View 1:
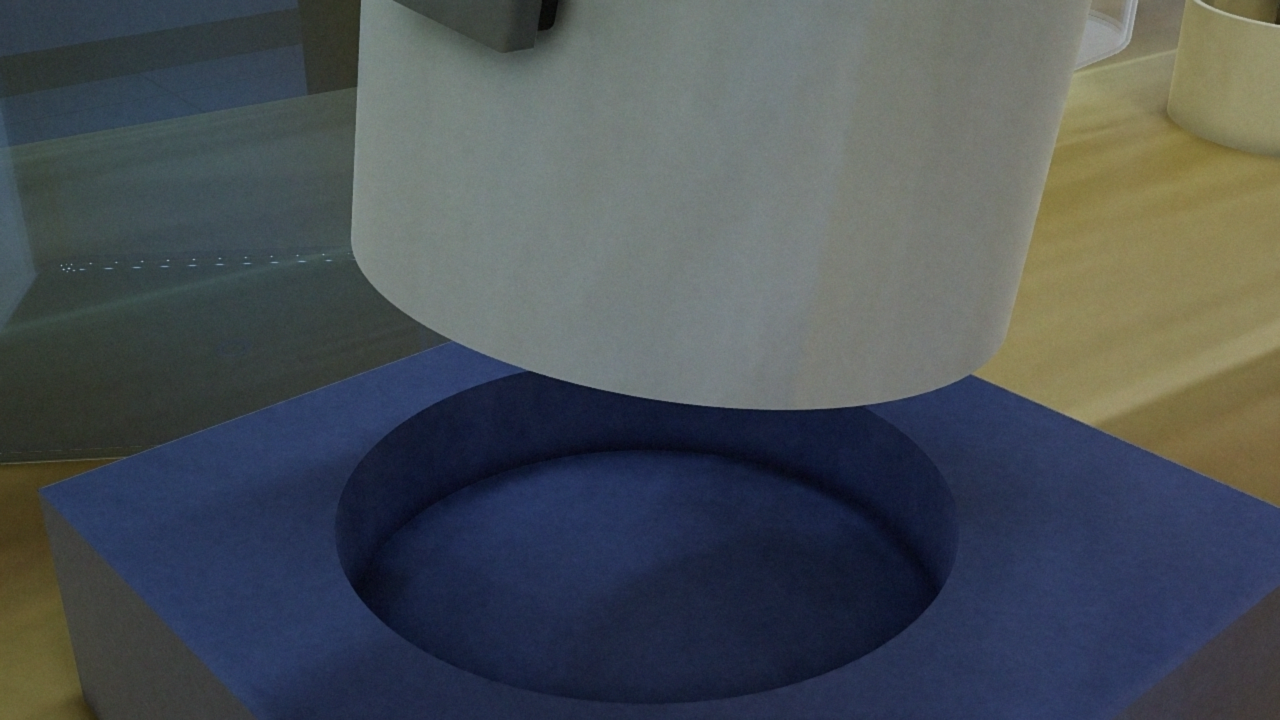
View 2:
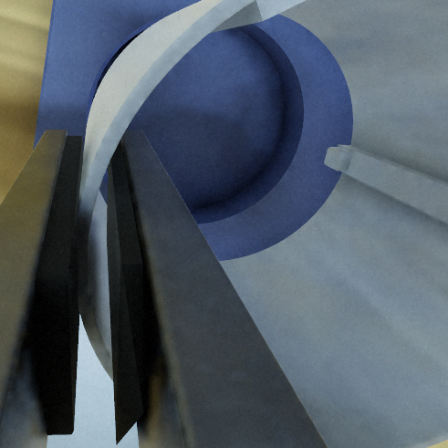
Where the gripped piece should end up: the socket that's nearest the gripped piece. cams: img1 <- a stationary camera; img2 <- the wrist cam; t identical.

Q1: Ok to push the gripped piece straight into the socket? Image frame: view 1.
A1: Not yet. Swing the gripped piece's back end 7.0 degrees left, pivoting on its leading end. Shift the gripped piece 4.3 mm left and 1.2 mm toward the camera. Then guide it straight in.
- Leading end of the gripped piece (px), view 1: (682, 255)
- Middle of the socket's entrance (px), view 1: (646, 498)
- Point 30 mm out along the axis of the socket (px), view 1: (647, 301)
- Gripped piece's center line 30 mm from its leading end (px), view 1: (716, 21)
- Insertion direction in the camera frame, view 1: [0.00, 0.89, 0.46]
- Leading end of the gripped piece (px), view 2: (221, 147)
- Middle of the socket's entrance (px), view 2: (192, 124)
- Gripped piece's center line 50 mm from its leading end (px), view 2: (317, 223)
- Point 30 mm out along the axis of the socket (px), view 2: (206, 135)
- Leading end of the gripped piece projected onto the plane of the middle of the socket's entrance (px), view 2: (200, 131)
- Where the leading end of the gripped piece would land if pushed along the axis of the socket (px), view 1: (678, 494)
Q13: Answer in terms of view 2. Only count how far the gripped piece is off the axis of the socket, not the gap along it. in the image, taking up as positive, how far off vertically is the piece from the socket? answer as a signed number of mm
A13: -2.7 mm
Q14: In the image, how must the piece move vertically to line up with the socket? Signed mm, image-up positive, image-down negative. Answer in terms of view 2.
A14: +2.7 mm
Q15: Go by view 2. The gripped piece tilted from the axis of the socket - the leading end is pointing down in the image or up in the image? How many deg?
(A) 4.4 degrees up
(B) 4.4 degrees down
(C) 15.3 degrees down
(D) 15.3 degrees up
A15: A
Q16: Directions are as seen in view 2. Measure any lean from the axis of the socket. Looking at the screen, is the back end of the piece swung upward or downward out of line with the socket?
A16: downward
